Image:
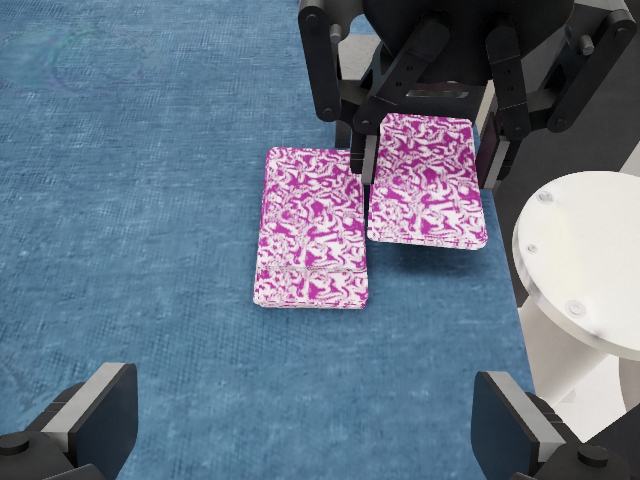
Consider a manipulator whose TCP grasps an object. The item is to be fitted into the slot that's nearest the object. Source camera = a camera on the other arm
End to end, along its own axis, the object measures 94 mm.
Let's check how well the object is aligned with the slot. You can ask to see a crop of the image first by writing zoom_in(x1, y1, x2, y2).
zoom_in(310, 70, 540, 300)
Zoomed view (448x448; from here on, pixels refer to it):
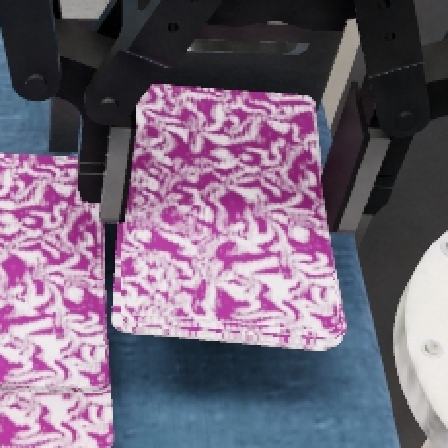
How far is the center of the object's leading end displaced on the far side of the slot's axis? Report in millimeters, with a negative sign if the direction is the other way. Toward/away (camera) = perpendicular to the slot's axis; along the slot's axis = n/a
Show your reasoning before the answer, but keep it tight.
Leading end at (214, 90), slot at (197, 44)
Gap along the axis ≈ 9.0 mm
Pushed straight in, it lands at (211, 70)
Its miss has a component of 28.2 px to the far side
Scale that way ≈ 2.49 px/mm
Offset = 28.2 / 2.49 = 11.3 mm
So: 11.3
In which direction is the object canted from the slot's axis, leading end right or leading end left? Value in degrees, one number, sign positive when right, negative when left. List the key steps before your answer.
Leading end at (214, 90)
50 mm back along its center line: (223, 215)
If it were straight, that would be at (230, 215)
The difference has a component of 6.4 px left
At about 3.65 px/mm, that's 6.4 / 3.65 = 1.8 mm
Its tail end leans asin(1.8 / 50) = 2° that way, so its leading end points right
So: 2
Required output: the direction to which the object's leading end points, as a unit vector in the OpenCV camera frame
[0.05, -0.82, 0.57]
